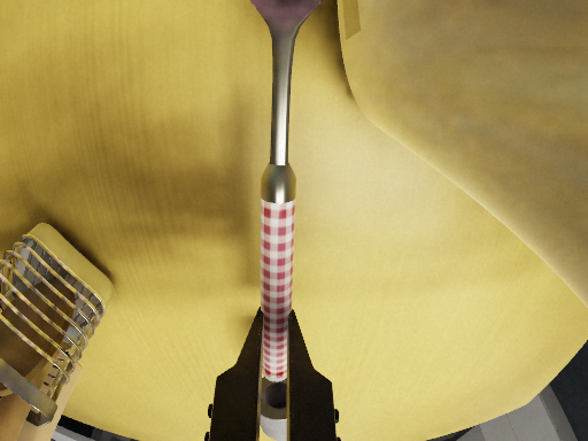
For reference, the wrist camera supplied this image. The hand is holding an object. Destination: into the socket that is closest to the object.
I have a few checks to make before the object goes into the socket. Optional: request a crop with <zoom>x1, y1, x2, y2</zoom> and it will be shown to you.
<zoom>210, 281, 370, 441</zoom>
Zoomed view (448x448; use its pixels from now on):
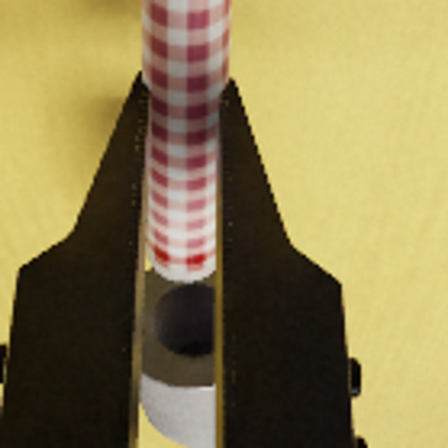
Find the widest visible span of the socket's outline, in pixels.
86 px
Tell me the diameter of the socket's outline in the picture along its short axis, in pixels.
72 px
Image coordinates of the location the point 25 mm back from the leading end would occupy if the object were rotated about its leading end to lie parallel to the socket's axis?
(173, 177)
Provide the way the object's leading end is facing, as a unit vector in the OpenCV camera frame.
[-0.05, 0.87, 0.49]
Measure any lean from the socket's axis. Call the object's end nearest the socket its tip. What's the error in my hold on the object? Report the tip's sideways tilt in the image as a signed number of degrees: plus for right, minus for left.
-4°
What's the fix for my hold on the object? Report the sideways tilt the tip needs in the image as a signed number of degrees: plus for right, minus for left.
4°
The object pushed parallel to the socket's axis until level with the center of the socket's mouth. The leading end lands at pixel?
(193, 307)
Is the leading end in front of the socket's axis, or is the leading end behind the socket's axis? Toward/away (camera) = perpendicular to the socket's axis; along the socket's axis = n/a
behind
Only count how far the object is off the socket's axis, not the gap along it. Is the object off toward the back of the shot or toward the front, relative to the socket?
Toward the back
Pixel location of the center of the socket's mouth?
(194, 319)
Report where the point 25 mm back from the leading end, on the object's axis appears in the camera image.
(185, 177)
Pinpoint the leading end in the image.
(184, 253)
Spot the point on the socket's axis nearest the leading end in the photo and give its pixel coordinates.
(186, 267)
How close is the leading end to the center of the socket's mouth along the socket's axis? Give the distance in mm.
22.8 mm
